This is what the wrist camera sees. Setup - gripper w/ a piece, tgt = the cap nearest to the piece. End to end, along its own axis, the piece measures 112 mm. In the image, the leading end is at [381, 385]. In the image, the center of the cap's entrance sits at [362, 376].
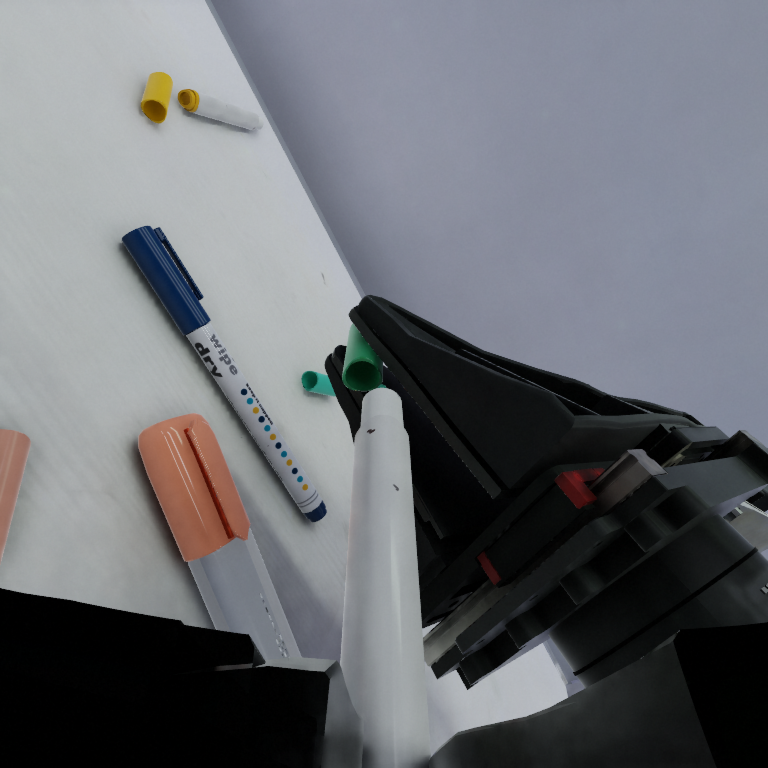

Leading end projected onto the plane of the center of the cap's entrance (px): [382, 349]

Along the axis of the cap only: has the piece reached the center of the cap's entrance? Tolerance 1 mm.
No
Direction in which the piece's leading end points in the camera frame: [-0.01, -0.60, 0.80]

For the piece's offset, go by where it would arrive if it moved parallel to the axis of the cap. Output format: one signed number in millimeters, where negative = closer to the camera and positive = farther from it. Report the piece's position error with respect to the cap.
-9.2

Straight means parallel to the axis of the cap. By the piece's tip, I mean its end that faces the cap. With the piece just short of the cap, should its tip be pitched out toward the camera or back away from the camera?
Back away from the camera

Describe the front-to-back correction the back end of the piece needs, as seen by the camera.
Leaning toward the camera

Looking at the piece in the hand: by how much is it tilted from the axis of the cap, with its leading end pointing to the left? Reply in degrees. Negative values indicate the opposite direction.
1
